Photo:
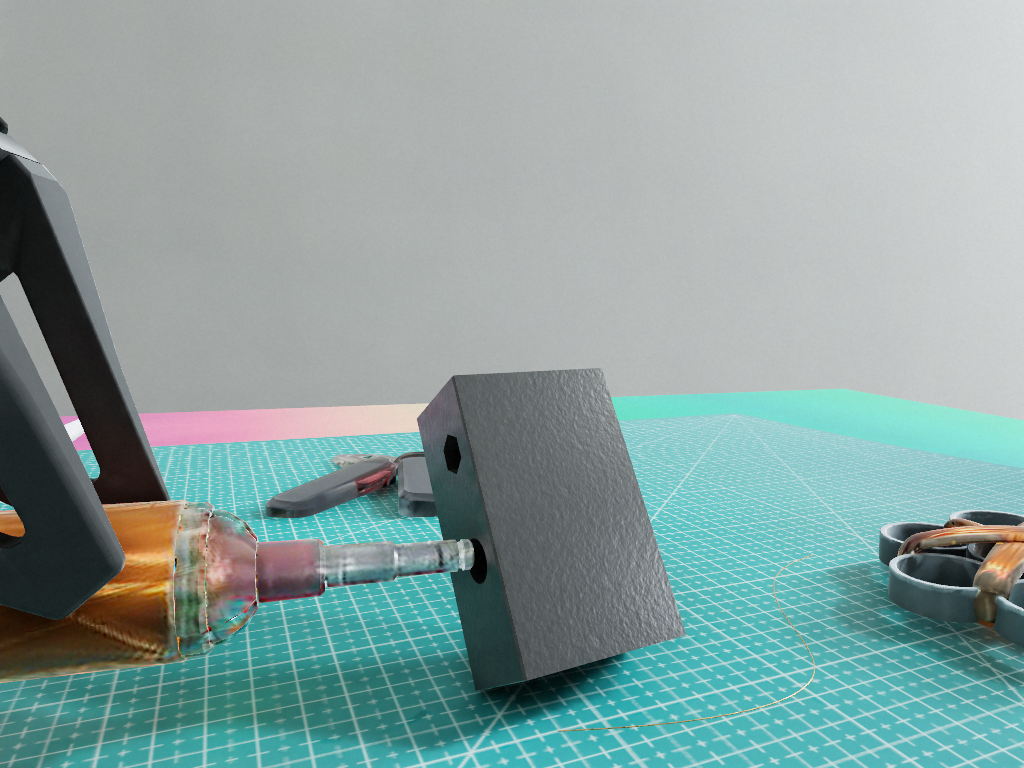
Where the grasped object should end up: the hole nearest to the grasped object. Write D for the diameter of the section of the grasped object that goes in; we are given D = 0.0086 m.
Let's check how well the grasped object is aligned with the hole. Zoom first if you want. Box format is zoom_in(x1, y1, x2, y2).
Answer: zoom_in(320, 480, 500, 660)
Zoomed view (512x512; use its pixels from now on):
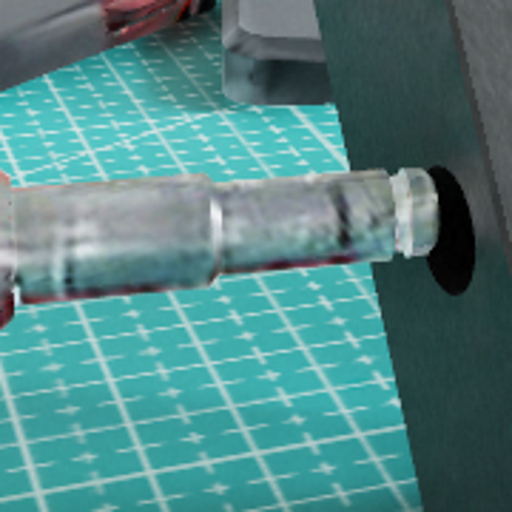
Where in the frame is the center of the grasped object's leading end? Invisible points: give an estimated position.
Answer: x=431, y=210
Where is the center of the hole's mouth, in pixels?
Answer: x=445, y=230
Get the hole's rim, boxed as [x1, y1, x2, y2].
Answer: [418, 165, 475, 295]
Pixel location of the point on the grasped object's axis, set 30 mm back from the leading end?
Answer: x=39, y=244
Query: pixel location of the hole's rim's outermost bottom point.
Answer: x=456, y=295
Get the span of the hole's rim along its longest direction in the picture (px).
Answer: 131 px
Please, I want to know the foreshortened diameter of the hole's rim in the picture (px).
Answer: 54 px
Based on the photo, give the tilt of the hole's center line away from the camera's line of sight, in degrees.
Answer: 65°
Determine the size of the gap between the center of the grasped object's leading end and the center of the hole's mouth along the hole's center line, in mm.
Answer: 1.3 mm
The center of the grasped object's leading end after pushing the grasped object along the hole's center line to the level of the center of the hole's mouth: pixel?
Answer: x=447, y=207
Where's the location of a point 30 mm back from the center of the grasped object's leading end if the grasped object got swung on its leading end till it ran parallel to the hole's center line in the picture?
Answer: x=55, y=279
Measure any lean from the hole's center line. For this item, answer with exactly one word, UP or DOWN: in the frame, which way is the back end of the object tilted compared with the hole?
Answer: UP
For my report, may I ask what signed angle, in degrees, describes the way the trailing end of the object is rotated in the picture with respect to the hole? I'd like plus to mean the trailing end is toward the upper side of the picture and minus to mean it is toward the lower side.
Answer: +5°
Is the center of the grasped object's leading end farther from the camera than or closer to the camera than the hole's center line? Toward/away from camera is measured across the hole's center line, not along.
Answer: Closer
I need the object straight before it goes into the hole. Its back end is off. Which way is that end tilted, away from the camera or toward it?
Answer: Away from the camera.
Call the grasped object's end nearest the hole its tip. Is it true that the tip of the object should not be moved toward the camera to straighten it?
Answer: Yes
